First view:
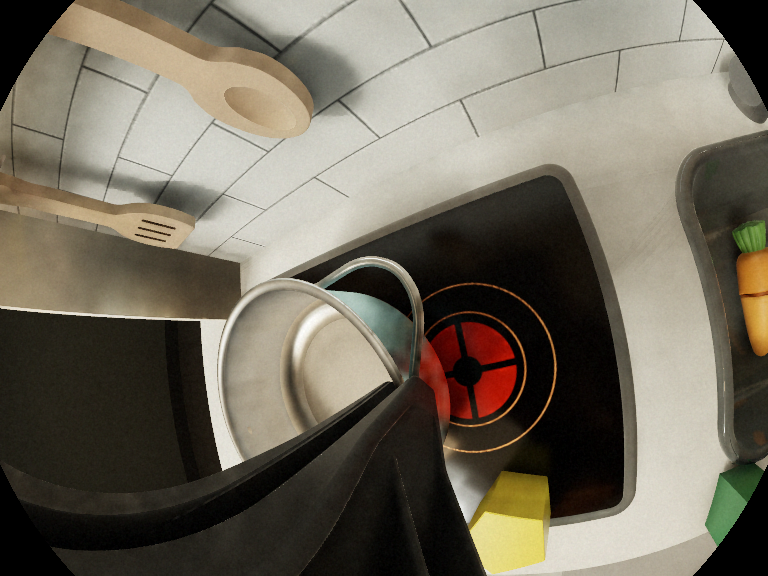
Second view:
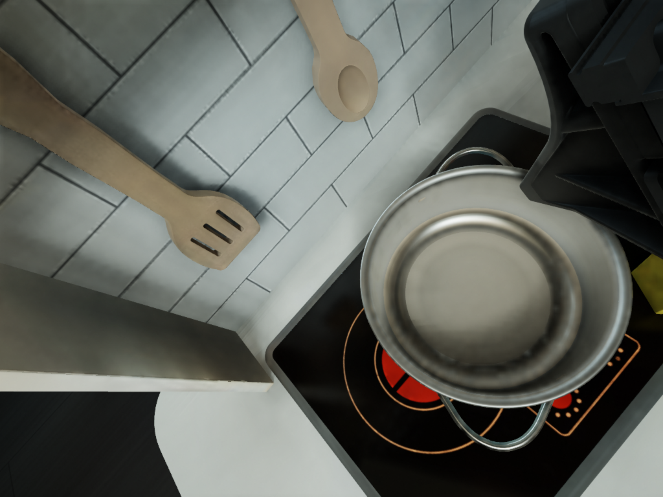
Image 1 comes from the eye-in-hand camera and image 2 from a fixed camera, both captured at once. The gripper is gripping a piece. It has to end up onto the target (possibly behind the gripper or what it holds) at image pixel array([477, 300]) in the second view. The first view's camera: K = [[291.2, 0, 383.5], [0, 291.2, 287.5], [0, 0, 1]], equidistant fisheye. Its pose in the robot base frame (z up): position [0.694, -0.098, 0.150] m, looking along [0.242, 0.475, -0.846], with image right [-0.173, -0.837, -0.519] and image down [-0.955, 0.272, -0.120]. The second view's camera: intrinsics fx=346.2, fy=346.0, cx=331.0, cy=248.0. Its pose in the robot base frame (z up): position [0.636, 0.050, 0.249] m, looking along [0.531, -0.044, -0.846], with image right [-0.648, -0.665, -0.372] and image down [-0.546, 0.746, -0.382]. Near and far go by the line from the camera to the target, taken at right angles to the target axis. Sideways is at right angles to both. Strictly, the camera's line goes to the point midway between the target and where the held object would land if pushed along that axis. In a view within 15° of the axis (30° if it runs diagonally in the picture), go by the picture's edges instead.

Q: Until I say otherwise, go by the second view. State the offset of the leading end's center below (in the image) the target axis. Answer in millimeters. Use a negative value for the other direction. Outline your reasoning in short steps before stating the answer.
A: Leading end at [473, 294], target at [477, 300]
Gap along the axis ≈ 17.3 mm
Pushed straight on, it lands at [474, 301]
Its miss has a component of 0.3 px down in the image
Scale that way ≈ 1.48 px/mm
Offset = 0.3 / 1.48 = 0.2 mm
Answer: 0.2
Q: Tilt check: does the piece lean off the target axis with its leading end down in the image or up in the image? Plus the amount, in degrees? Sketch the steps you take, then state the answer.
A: Leading end at [473, 294]
50 mm back along its center line: [480, 274]
If it were straight, that would be at [470, 267]
The difference has a component of 7.5 px down in the image
At about 1.9 px/mm, that's 7.5 / 1.9 = 3.9 mm
Its rear end leans asin(3.9 / 50) = 4° that way, so its leading end points up in the image
Answer: 4 degrees up
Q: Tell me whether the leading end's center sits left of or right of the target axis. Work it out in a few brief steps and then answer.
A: Leading end at [473, 294], target at [477, 300]
Gap along the axis ≈ 17.3 mm
Pushed straight on, it lands at [474, 301]
Its miss has a component of 3.7 px left
Scale that way ≈ 1.61 px/mm
Offset = 3.7 / 1.61 = 2.3 mm
Answer: Left
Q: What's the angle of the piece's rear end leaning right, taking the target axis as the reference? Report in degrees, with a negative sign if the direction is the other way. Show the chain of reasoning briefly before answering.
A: Leading end at [473, 294]
50 mm back along its center line: [480, 274]
If it were straight, that would be at [470, 267]
The difference has a component of 8.0 px right
At about 2.15 px/mm, that's 8.0 / 2.15 = 3.7 mm
Its rear end leans asin(3.7 / 50) = 4° that way, so its leading end points left
Answer: 4
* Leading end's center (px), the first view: [357, 392]
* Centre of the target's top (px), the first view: [377, 389]
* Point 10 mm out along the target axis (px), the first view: [368, 392]
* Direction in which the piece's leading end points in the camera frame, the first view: [0.50, 0.02, 0.87]
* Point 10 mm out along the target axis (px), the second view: [477, 296]
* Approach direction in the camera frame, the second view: [0.37, 0.38, 0.85]
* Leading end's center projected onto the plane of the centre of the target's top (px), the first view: [374, 387]
